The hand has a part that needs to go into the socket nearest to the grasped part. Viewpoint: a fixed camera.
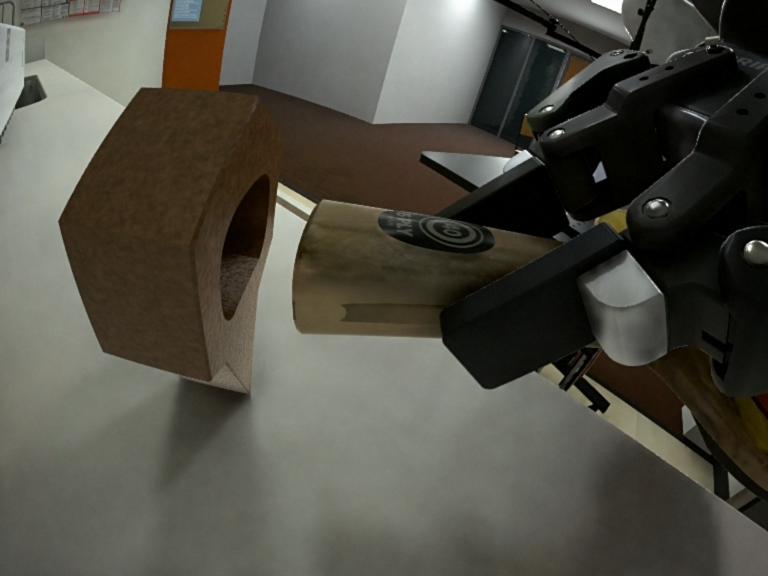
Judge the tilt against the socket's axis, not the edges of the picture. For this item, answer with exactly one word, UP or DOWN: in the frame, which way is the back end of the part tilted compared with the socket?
UP

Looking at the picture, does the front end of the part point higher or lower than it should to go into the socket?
lower

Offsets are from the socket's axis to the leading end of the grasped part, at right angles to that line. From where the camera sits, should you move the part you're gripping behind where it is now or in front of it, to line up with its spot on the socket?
In front

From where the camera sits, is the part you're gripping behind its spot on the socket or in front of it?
Behind

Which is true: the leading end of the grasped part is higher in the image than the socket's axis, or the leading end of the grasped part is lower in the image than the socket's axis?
Lower

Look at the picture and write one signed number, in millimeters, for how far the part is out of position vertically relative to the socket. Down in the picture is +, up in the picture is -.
+2 mm

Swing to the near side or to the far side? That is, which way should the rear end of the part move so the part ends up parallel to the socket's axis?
Far side
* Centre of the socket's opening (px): [248, 240]
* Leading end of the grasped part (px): [306, 260]
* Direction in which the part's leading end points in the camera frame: [-0.99, -0.12, -0.04]
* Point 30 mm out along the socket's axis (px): [379, 265]
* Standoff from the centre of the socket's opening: 14 mm
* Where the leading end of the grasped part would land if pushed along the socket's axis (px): [251, 249]
